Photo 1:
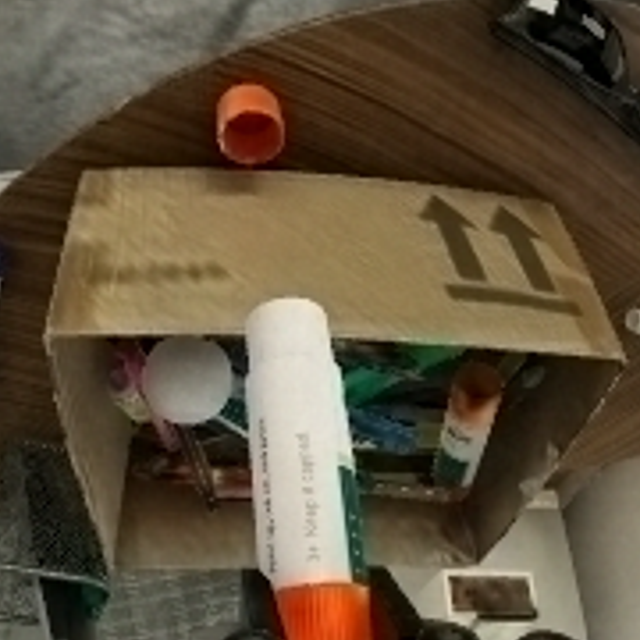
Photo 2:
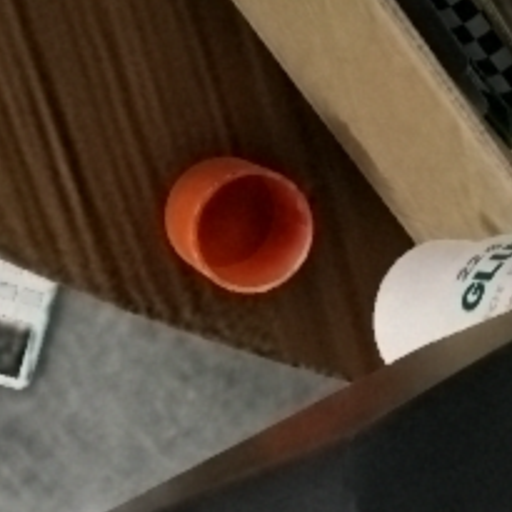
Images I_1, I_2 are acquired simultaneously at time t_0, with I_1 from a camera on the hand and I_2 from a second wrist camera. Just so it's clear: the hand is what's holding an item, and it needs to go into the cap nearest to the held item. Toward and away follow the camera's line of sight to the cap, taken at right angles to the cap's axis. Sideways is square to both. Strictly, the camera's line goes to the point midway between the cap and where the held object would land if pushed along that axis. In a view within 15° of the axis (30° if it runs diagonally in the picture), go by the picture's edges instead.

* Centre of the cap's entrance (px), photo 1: (251, 137)
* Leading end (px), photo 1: (286, 322)
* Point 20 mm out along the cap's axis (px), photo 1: (254, 163)
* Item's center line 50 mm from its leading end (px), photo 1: (304, 482)
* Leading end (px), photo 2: (443, 316)
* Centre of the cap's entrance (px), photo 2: (253, 231)
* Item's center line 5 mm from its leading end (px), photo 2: (459, 319)
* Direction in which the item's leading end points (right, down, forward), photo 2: [-0.51, 0.00, 0.86]
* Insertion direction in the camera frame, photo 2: [-0.43, -0.12, 0.90]
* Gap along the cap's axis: 104 mm
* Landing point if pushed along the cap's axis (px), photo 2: (246, 213)
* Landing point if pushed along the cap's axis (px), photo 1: (261, 140)
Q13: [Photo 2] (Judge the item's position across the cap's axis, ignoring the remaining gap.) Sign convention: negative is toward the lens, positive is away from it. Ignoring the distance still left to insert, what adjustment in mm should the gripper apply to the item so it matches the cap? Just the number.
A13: 3
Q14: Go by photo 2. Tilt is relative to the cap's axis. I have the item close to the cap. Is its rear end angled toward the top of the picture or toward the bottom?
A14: Top
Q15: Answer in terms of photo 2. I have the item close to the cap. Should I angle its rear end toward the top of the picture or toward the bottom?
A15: Bottom
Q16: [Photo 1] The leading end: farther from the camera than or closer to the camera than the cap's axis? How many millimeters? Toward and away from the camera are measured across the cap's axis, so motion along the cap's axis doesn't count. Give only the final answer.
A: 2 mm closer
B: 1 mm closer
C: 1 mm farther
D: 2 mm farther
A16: D
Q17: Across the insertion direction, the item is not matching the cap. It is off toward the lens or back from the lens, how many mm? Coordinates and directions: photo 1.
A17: Back from the lens, 2 mm.
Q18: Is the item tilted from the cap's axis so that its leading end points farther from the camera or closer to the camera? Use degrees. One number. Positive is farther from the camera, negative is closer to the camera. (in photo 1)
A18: -9
